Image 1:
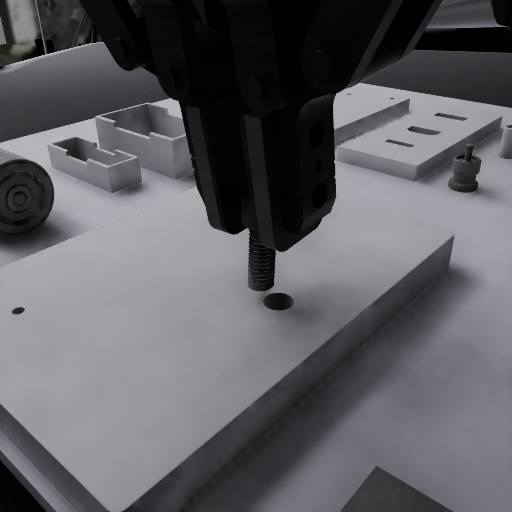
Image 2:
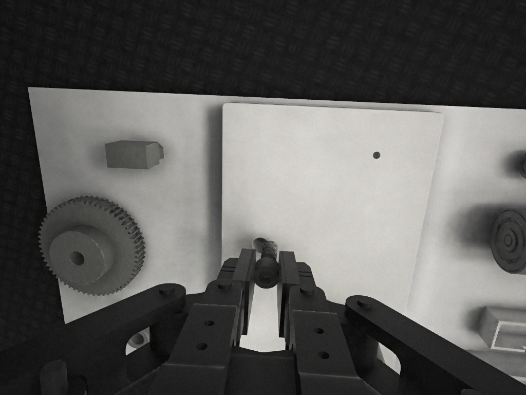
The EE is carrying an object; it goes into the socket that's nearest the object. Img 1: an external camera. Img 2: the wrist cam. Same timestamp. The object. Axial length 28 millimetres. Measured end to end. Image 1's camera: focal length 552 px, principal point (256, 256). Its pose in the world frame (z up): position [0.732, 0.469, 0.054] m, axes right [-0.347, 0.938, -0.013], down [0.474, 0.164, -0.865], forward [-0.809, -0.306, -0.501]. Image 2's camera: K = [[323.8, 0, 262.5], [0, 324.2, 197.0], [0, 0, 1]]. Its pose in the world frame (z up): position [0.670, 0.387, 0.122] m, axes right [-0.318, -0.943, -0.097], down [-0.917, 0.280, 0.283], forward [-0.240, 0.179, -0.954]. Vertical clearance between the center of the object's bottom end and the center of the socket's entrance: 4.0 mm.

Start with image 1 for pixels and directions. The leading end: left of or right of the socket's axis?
left
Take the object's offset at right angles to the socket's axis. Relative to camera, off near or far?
Far
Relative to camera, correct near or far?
Near
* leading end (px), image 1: (260, 285)
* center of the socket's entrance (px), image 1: (278, 301)
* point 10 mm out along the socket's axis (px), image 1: (278, 272)
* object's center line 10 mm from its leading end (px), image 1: (262, 255)
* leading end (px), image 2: (270, 246)
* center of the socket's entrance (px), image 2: (260, 245)
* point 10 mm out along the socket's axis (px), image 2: (258, 253)
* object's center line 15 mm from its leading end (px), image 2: (268, 262)
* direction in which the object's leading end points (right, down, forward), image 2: [0.09, -0.36, 0.93]
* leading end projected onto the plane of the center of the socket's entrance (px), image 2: (270, 243)
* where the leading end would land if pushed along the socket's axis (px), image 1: (260, 296)
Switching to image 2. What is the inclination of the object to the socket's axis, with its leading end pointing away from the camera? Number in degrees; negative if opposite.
-5
